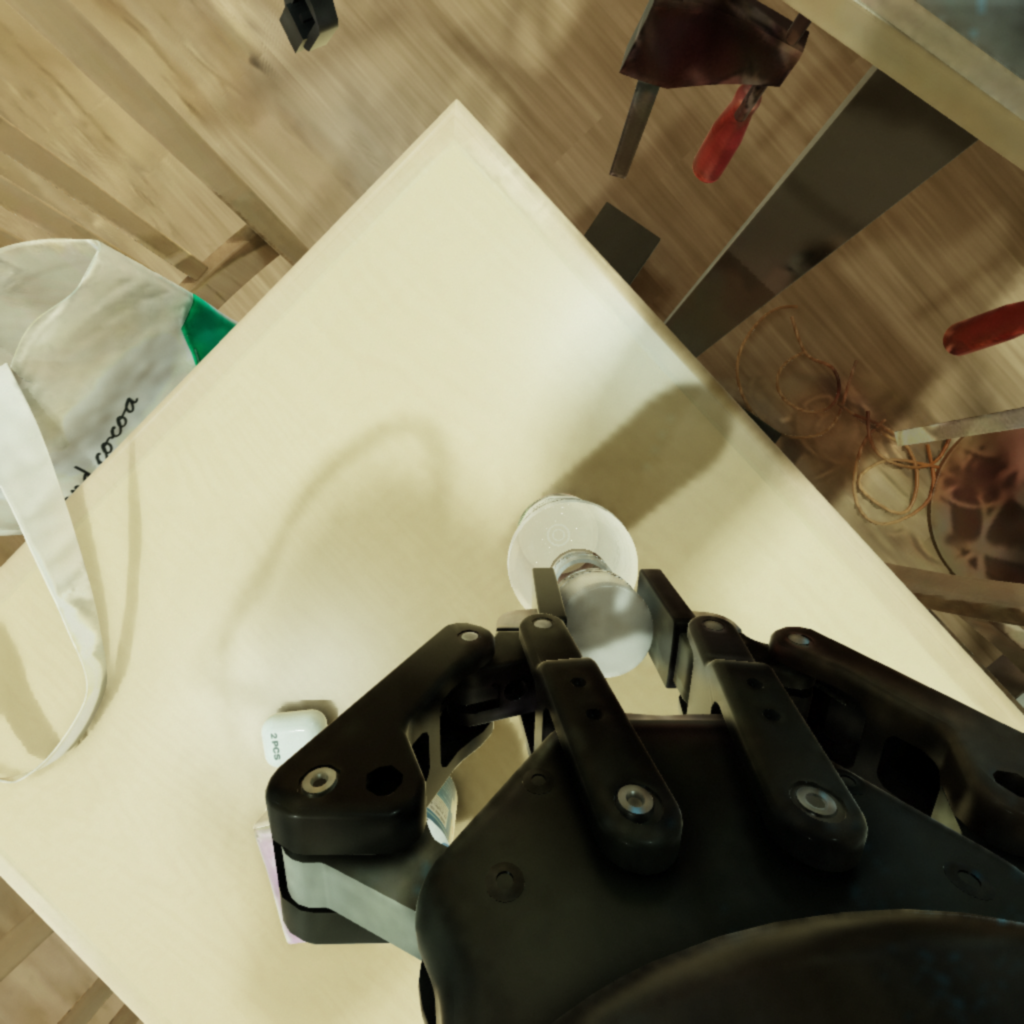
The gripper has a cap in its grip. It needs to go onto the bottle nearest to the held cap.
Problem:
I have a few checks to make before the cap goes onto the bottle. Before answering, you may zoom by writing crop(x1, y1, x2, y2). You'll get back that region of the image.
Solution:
crop(510, 520, 700, 710)
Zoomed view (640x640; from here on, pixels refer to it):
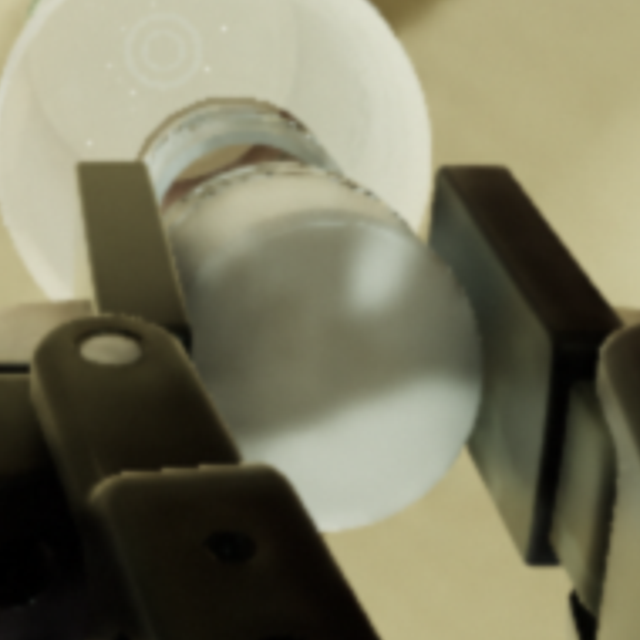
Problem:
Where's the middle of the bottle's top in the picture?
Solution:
[247, 235]
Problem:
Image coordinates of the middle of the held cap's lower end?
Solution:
[278, 316]
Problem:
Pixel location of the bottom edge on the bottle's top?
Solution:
[246, 342]
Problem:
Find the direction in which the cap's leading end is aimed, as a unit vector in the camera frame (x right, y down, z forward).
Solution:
[-0.02, -0.01, 1.00]
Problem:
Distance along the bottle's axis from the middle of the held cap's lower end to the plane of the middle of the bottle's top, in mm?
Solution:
Unclear when looking along the axis: about 7 to 27 mm. A side view would settle it.
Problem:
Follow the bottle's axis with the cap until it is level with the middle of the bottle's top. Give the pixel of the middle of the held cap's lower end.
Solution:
[257, 268]
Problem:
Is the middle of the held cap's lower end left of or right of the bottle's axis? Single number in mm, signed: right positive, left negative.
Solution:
1.1
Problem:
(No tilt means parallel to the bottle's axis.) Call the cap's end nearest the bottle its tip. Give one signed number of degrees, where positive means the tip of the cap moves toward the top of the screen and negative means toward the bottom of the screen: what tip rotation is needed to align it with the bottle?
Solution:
3
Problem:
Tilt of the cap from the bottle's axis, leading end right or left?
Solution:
left
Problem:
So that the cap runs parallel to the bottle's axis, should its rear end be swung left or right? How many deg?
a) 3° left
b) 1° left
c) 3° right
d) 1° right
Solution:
a
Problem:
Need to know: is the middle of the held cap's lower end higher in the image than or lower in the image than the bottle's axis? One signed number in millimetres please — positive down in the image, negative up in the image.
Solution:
3.9
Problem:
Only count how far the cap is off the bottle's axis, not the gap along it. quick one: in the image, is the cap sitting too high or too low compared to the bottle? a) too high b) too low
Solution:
b
